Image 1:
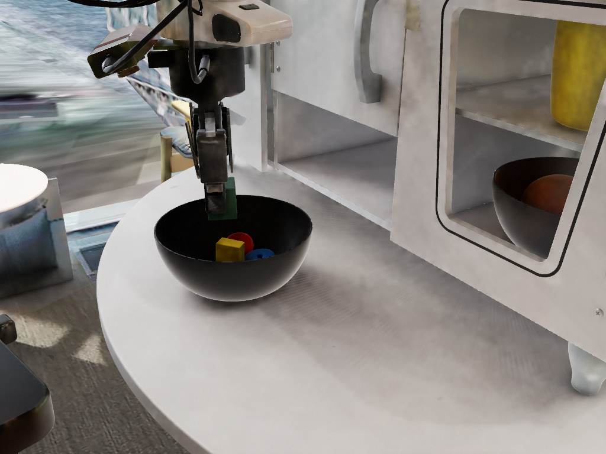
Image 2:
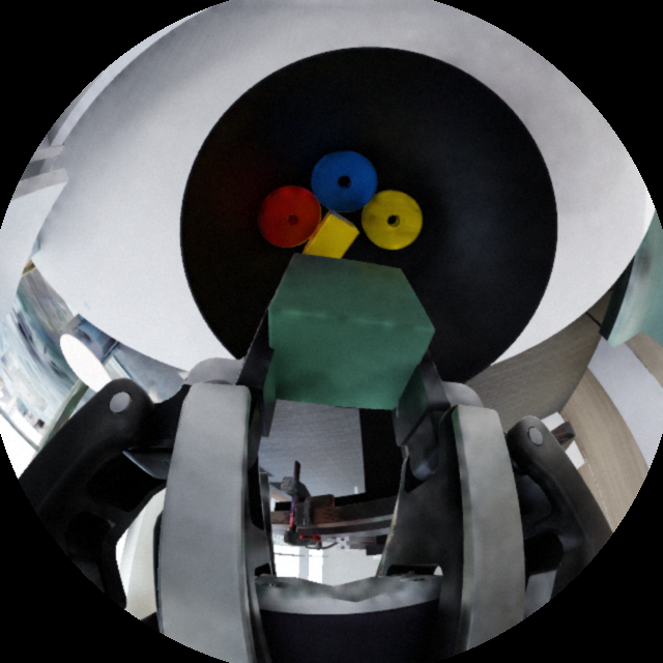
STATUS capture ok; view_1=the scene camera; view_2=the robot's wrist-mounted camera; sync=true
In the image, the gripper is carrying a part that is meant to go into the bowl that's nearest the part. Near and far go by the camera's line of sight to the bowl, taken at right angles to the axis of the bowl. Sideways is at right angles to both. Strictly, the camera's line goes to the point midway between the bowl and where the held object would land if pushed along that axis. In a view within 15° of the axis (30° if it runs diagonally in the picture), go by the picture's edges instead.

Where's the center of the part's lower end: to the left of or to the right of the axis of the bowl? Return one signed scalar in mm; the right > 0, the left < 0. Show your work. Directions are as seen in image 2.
Leading end at (341, 298), bowl at (396, 271)
Gap along the axis ≈ 5.8 mm
Pushed straight in, it lands at (341, 291)
Its miss has a component of 58.8 px to the left
Scale that way ≈ 2.63 px/mm
Offset = 58.8 / 2.63 = 22.4 mm
Final answer: -22.4
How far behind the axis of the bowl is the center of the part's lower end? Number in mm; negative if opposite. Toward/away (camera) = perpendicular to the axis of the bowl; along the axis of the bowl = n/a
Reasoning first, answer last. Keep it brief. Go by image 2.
Image 2: leading end at (341, 298), bowl at (396, 271)
Image 1: leading end at (222, 213), bowl at (234, 224)
Let g be the gap along the axis, d the offset away from image 2's camera, and s the offset to the right in image 2
s ≈ -22.3 mm
In image 2 it looks -1.8 mm out along the axis: 0.44 g + 0.86 d + 0.25 s = -1.8
In image 1 it looks 13.2 mm out along the axis: 0.9 g - 0.21 d - 0.37 s = 13.2
Solving: g = 5.8 mm, d = 1.4 mm
Final answer: 1.4
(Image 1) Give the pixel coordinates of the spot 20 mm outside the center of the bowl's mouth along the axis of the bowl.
(233, 207)
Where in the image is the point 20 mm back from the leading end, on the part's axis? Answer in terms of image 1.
(221, 196)
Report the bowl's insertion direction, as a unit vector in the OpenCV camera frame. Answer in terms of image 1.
[-0.01, 0.90, 0.43]
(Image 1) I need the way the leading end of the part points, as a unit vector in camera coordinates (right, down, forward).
[0.00, 0.91, 0.42]
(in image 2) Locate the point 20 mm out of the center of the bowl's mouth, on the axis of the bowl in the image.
(410, 296)
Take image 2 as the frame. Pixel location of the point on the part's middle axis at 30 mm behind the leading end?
(343, 355)
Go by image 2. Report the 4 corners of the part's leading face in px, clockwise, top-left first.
(293, 251), (401, 268), (379, 337), (289, 326)
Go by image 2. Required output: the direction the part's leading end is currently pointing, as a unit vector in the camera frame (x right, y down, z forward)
[0.02, -0.60, 0.80]
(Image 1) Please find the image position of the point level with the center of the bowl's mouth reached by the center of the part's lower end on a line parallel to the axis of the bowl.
(222, 217)
